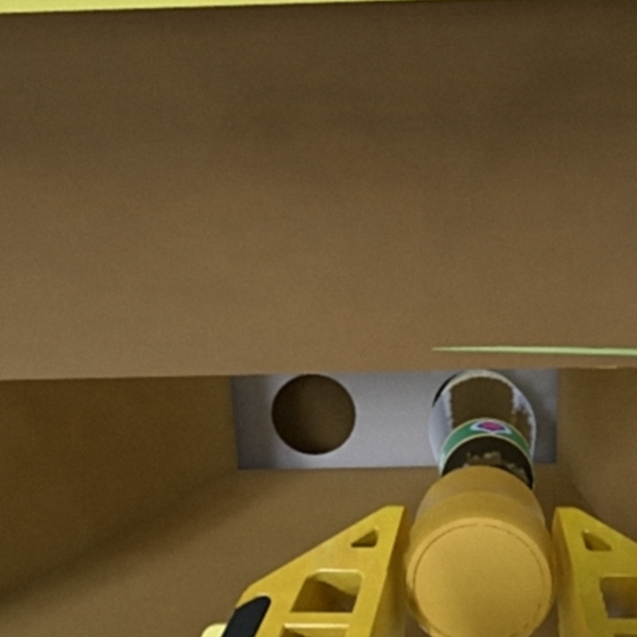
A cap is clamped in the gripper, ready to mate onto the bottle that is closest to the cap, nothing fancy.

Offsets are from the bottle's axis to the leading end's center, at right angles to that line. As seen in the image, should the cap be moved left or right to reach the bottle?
Right
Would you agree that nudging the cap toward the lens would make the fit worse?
Yes
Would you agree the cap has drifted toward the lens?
Yes
